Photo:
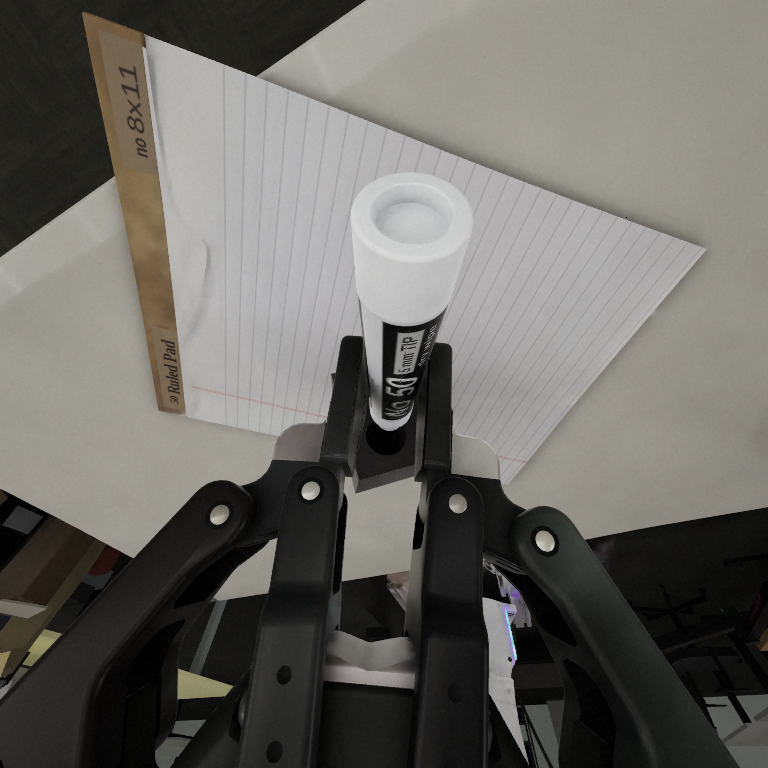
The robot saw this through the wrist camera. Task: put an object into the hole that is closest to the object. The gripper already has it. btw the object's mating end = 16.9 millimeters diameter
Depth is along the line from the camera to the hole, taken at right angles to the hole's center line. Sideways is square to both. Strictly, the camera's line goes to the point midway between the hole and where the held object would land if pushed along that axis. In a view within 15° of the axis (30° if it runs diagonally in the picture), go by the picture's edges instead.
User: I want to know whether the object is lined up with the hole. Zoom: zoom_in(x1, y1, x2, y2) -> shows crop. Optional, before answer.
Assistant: zoom_in(320, 310, 490, 480)
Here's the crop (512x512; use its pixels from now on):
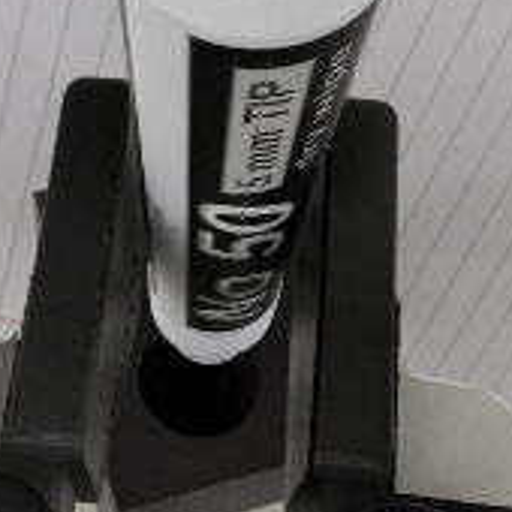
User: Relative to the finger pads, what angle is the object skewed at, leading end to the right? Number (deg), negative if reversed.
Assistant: 0
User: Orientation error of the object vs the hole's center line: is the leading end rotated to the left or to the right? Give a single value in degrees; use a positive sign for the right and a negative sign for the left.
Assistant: 4
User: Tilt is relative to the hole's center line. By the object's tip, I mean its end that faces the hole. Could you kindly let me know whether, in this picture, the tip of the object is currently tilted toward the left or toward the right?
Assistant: The tip is tilted toward the right.
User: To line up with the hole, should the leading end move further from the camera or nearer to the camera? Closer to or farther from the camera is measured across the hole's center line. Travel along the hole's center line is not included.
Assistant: nearer
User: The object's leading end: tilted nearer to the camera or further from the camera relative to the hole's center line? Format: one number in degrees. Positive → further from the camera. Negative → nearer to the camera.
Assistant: 6
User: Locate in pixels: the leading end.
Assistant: (209,324)
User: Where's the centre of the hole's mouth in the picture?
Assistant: (199,375)
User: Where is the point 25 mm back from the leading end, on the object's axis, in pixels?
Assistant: (216,266)
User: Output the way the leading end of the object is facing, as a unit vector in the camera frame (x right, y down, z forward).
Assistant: [-0.02, 0.38, 0.92]
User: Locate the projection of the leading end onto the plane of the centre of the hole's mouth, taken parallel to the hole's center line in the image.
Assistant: (201,346)
